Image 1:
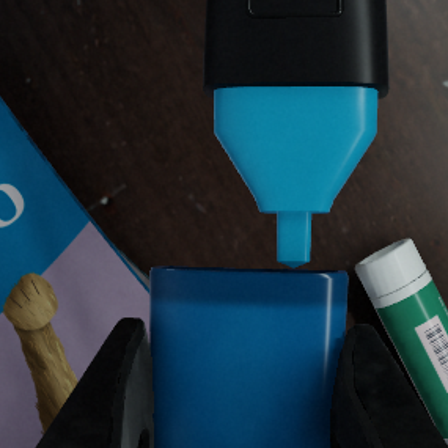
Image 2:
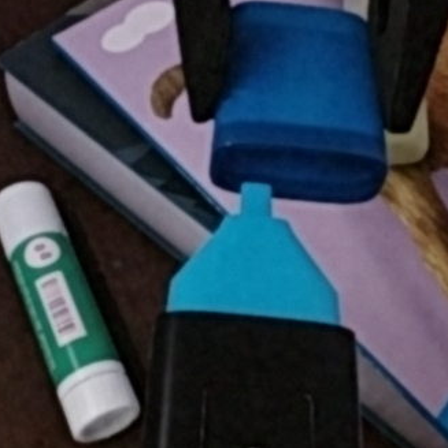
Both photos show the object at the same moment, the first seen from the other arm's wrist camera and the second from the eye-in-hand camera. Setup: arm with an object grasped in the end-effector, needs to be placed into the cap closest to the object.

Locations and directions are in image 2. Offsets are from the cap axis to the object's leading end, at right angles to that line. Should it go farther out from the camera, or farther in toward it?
Farther in toward the camera, 2 mm.
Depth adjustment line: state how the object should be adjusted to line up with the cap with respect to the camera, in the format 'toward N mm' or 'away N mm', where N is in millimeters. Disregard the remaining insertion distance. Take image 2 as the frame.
toward 2 mm
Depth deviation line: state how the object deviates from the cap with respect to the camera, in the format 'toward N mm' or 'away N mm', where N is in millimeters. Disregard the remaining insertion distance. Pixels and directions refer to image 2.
away 2 mm
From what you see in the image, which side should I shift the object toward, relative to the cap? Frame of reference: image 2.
The right
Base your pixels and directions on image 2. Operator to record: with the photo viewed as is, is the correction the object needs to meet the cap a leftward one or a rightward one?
Rightward
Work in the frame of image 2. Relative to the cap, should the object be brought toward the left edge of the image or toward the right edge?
It should be brought toward the right edge.
